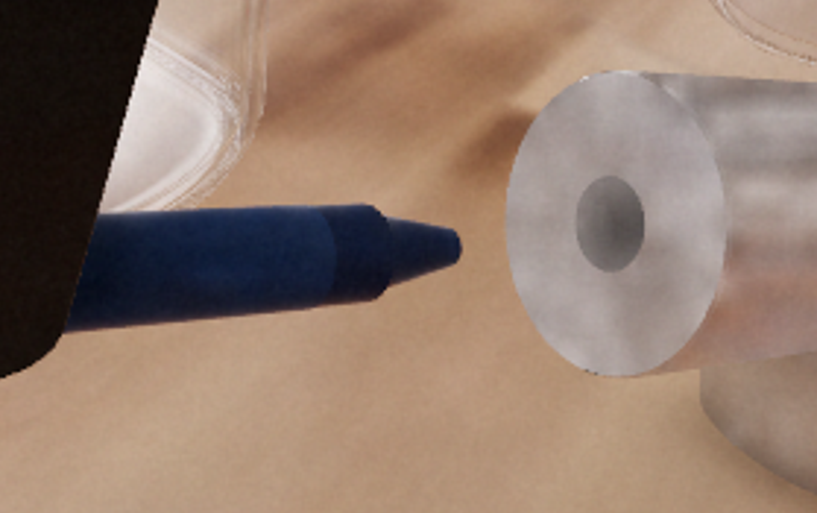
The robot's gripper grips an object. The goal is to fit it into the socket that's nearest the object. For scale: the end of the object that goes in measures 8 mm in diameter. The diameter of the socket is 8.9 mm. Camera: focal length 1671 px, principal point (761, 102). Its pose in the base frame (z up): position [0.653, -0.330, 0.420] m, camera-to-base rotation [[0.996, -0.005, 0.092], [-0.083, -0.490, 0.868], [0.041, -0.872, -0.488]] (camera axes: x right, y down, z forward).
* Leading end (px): (452, 246)
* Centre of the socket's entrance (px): (609, 224)
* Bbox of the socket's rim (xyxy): [575, 176, 644, 271]
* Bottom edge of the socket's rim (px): (611, 272)
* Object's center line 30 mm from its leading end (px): (125, 269)
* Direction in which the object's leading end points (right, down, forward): [0.63, 0.01, 0.78]
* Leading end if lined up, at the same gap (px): (459, 230)
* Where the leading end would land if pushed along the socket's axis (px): (603, 239)

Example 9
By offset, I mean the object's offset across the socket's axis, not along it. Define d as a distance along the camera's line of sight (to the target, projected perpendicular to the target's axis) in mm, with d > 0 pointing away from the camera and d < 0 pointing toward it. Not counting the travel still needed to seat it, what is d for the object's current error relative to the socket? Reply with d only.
0.9

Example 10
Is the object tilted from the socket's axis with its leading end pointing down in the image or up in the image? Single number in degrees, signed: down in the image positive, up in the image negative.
-0.8

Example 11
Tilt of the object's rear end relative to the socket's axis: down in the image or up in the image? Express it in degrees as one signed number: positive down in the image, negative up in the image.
0.8

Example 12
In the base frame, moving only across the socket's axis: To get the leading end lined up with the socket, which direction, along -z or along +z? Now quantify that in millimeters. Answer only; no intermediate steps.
+z, 1.5 mm

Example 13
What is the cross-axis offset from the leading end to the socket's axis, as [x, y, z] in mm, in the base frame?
[0.6, 0.3, 1.5]

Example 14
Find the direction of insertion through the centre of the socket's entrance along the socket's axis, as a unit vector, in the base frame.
[0.69, 0.62, -0.38]
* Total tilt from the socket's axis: 1.2°
